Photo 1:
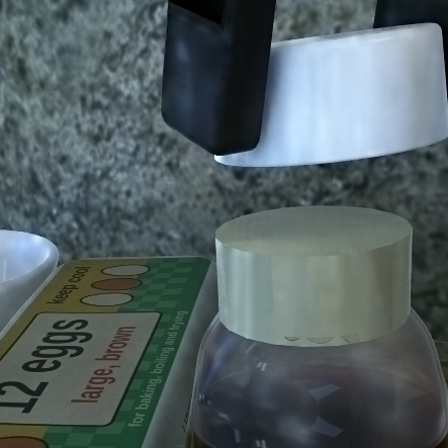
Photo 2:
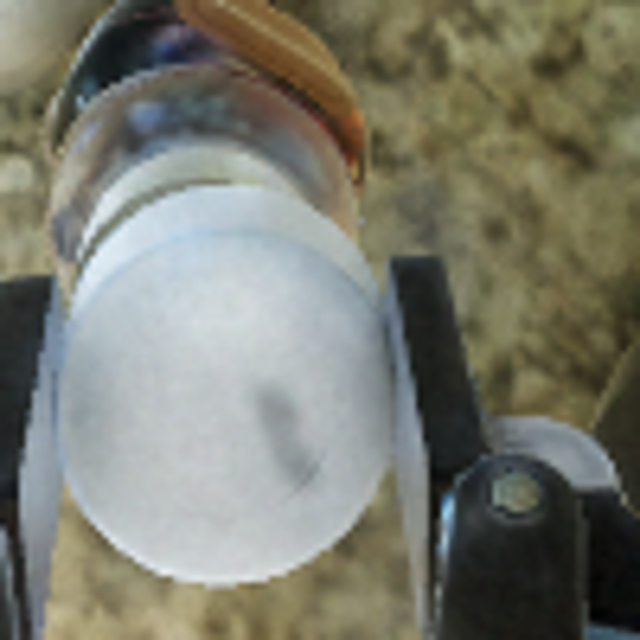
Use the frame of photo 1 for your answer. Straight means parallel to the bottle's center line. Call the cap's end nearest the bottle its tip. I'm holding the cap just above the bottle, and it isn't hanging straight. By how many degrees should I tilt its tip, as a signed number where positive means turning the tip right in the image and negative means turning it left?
-3°

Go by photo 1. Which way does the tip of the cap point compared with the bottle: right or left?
Right

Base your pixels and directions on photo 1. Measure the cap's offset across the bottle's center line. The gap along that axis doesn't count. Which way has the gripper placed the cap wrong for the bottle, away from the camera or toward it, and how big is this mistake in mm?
Away from the camera, 2.4 mm.

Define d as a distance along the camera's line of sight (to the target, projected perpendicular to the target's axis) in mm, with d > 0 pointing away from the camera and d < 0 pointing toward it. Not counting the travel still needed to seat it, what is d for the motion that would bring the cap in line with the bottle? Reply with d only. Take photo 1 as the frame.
-2.4

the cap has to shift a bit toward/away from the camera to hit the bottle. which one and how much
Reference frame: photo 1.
toward, 2.4 mm

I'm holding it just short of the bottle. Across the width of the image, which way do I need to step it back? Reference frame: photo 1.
To the left.

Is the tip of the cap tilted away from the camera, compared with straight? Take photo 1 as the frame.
No

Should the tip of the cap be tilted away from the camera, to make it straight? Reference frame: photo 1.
Yes
